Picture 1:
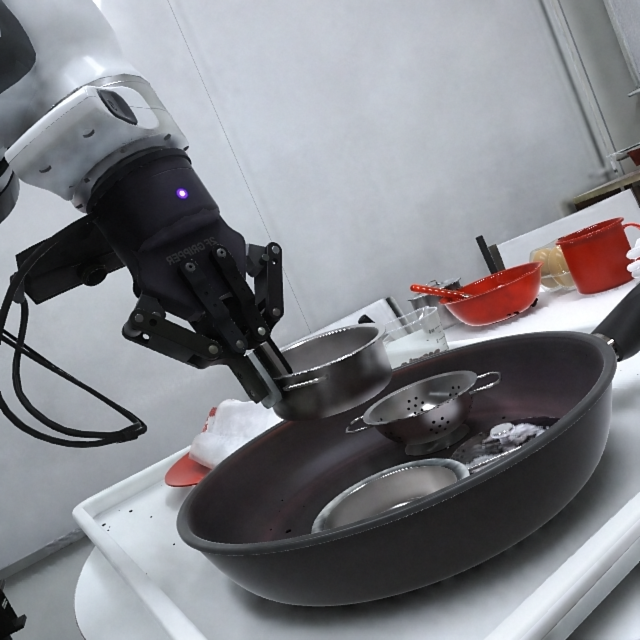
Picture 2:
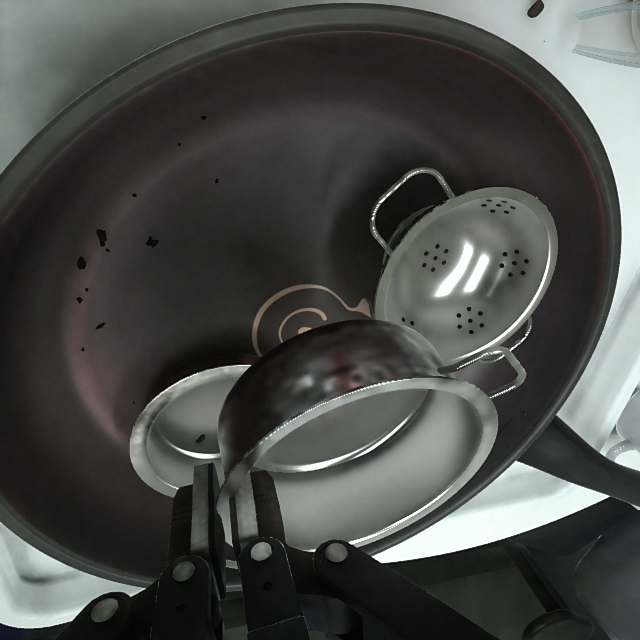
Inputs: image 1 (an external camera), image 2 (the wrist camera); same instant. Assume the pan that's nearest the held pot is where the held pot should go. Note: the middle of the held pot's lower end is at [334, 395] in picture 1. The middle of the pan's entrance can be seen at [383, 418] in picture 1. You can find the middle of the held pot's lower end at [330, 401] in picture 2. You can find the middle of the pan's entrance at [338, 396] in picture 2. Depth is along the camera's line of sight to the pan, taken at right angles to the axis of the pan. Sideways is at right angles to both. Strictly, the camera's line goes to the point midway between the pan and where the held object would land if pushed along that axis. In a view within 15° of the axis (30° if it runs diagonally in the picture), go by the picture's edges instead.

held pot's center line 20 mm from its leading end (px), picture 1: [325, 370]
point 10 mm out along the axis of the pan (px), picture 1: [377, 405]
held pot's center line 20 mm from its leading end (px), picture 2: [348, 443]
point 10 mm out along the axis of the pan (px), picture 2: [346, 411]
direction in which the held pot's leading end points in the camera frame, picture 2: [-0.30, -0.63, 0.72]
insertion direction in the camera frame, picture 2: [-0.31, -0.53, 0.79]
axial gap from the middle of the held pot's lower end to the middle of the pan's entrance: 26.3 mm
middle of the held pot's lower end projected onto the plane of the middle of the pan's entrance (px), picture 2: [311, 361]
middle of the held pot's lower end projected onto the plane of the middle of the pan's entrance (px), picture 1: [349, 428]
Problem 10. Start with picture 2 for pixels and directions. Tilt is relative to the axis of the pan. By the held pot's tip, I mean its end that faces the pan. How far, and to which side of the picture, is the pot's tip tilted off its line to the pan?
3° to the right
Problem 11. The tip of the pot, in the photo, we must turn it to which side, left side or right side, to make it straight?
left
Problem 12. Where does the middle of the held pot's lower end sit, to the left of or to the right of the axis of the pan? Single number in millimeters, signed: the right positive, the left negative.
-4.1
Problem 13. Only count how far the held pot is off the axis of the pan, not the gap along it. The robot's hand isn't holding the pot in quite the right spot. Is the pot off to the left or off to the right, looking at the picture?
It's off to the left.
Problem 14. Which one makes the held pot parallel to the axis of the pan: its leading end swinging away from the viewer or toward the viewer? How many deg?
away, 6 degrees
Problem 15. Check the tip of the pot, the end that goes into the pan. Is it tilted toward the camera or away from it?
Toward the camera
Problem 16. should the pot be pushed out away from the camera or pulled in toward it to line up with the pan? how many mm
pushed out away from the camera, 27.9 mm
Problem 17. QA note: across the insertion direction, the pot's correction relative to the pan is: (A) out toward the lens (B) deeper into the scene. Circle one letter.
B
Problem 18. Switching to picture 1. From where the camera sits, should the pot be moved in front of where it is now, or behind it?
in front
